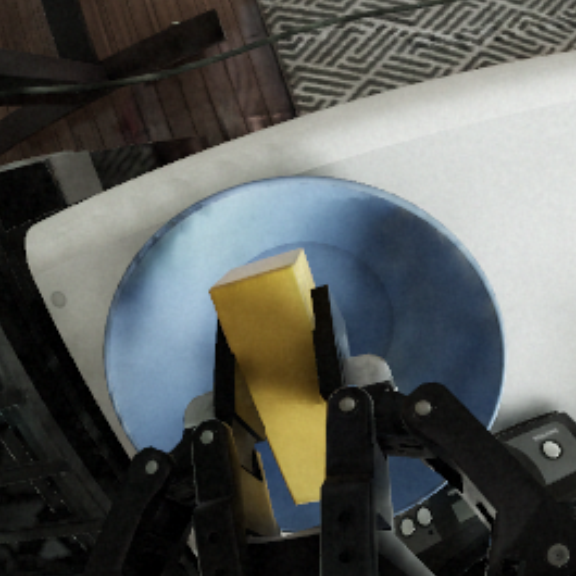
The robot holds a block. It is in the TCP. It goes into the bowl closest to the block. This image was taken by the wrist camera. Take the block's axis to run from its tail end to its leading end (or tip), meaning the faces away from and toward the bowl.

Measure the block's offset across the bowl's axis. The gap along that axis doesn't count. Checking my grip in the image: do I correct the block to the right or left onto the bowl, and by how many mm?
Right, 2 mm
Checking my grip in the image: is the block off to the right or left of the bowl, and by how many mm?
Left, 2 mm
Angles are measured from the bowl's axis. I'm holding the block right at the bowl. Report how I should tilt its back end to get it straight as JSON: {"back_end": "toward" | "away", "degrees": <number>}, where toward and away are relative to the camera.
{"back_end": "away", "degrees": 4.4}
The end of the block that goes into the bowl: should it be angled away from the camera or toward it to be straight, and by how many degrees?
Toward the camera, 4.4°
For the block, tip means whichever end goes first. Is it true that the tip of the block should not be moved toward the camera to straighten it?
No
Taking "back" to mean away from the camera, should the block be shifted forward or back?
back
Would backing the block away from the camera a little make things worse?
No
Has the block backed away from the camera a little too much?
No
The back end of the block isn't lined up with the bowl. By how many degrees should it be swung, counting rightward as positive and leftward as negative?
+4.1°
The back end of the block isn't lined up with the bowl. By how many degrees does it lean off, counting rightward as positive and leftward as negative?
-4.1°
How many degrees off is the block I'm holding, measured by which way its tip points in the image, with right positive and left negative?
4.1°
